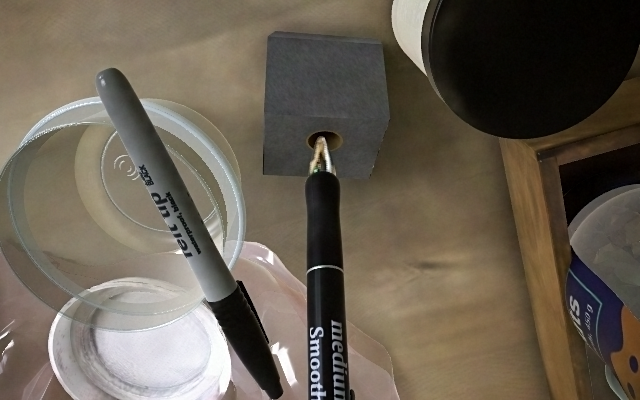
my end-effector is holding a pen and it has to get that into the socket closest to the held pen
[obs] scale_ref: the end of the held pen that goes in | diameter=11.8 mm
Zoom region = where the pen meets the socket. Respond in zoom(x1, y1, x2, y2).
zoom(230, 0, 470, 240)
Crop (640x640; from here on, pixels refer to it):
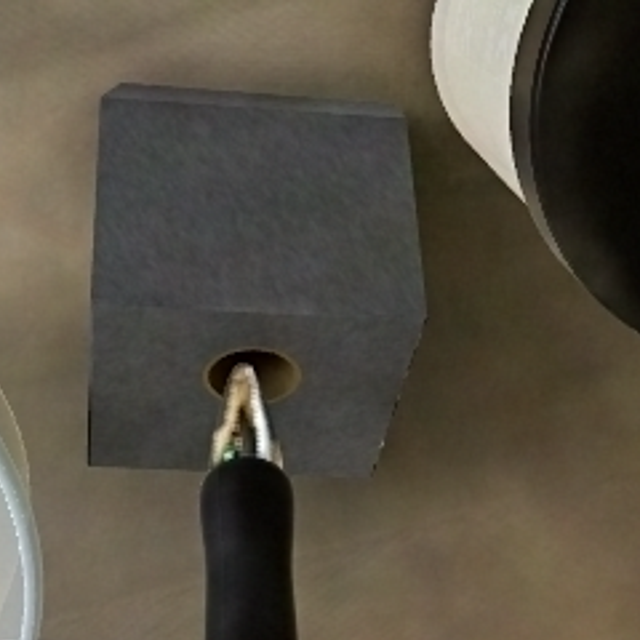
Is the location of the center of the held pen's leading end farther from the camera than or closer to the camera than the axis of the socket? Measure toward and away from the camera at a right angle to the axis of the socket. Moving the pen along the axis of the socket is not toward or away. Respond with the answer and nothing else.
closer
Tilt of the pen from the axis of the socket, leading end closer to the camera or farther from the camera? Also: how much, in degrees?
4° farther
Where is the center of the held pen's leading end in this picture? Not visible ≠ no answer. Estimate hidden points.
[242, 369]
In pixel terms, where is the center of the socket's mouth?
[251, 377]
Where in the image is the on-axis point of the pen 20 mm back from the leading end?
[246, 493]
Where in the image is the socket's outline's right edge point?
[295, 376]
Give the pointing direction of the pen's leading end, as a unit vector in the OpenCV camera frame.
[-0.02, -0.83, 0.55]
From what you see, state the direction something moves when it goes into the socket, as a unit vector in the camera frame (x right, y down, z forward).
[-0.02, -0.86, 0.50]
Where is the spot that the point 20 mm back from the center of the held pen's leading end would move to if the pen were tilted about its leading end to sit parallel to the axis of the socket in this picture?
[245, 498]
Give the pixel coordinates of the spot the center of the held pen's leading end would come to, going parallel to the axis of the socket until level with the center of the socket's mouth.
[241, 320]
